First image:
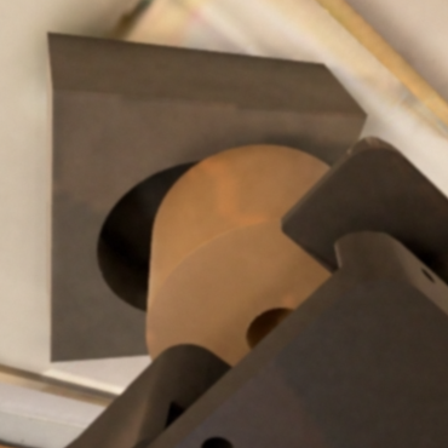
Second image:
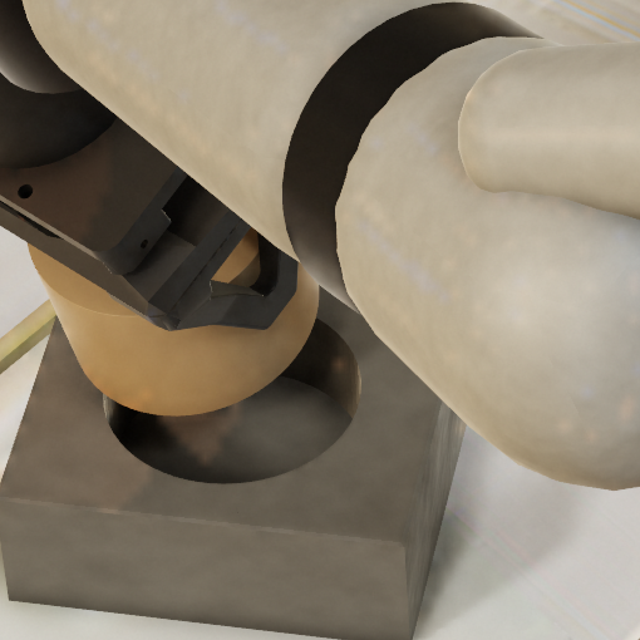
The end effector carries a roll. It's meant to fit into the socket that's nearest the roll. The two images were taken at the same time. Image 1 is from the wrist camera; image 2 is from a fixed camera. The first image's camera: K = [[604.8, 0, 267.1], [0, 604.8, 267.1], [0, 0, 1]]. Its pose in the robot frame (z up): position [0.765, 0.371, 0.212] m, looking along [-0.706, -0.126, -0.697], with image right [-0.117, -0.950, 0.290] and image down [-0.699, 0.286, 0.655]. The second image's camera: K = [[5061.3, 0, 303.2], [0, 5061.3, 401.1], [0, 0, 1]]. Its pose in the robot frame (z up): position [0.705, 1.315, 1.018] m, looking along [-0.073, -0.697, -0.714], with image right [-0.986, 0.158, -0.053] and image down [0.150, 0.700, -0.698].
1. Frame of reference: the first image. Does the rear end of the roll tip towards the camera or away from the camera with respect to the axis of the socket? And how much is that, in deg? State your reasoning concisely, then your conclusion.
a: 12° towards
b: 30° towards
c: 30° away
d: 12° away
If it were straight, the roll would be seen about 43° from end-on
It's seen about 31° from end-on
Its rear end leans 43 - 31 = 12° towards the camera, so its leading end points away from the camera
=> a
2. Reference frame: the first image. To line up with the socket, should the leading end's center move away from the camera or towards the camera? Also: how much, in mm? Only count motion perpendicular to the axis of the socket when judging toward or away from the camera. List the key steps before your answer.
The first image: leading end at [258, 242], socket at [199, 246]
The second image: leading end at [195, 311], socket at [232, 389]
Let g be the gap along the axis, d the offset away from the first image's camera, and s the offset to the right in the first image
s ≈ 18.8 mm
In the first image it looks 4.7 mm out along the axis: 0.66 g + 0.75 d - 0.05 s = 4.7
In the second image it looks -7.8 mm across the axis (right is positive): 0.98 d - 0.19 s = -7.8
Solving: g = 13.4 mm, d = -4.3 mm
=> Away, 4.3 mm
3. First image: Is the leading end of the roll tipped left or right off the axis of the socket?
Right
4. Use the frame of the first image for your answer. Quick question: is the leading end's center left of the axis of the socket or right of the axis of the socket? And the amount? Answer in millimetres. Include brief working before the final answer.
Leading end at [258, 242], socket at [199, 246]
Gap along the axis ≈ 13.2 mm
Pushed straight in, it lands at [247, 218]
Its miss has a component of 54.5 px right
Scale that way ≈ 2.9 px/mm
Offset = 54.5 / 2.9 = 18.8 mm
=> Right, 18.8 mm
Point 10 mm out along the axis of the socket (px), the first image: [206, 265]
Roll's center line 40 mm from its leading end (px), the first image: [274, 316]
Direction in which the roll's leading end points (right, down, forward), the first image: [-0.13, -0.54, 0.83]
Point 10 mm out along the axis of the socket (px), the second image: [229, 363]
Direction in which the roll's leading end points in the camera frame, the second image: [0.22, 0.55, 0.81]
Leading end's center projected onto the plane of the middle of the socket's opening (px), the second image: [199, 346]
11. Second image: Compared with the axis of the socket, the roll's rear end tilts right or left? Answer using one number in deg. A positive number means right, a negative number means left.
-11
